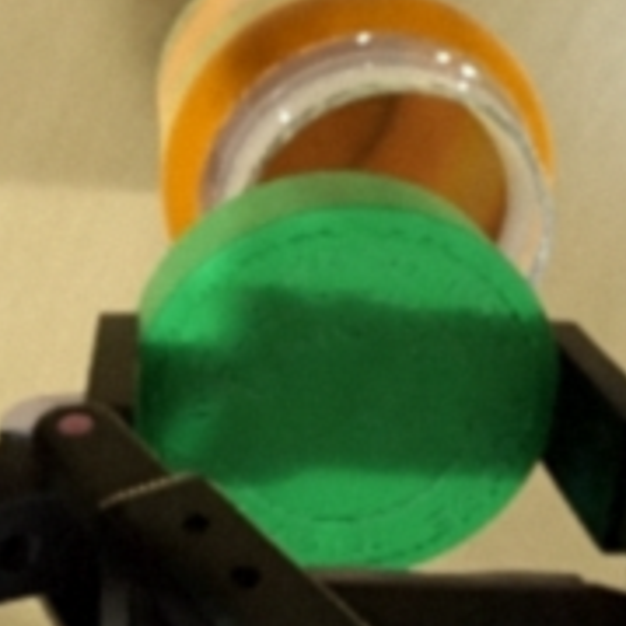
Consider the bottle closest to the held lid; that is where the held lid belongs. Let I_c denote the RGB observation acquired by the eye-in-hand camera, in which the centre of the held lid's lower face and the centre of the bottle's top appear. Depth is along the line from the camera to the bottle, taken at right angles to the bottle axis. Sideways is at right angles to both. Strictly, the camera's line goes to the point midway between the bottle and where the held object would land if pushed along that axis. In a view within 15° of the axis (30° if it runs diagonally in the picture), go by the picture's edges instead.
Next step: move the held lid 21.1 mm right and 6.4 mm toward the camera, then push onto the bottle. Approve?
Yes. It's already straight, so go ahead.
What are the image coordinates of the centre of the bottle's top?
(391, 242)
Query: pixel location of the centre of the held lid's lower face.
(323, 360)
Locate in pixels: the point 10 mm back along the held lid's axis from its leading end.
(334, 387)
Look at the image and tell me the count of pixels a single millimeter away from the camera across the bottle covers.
4.8
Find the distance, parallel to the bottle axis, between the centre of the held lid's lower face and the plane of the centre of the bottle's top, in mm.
18.3 mm
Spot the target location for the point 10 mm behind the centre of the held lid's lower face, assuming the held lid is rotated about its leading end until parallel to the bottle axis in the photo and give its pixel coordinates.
(333, 386)
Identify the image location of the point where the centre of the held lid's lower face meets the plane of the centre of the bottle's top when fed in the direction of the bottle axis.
(307, 319)
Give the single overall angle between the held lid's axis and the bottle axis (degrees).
1.1
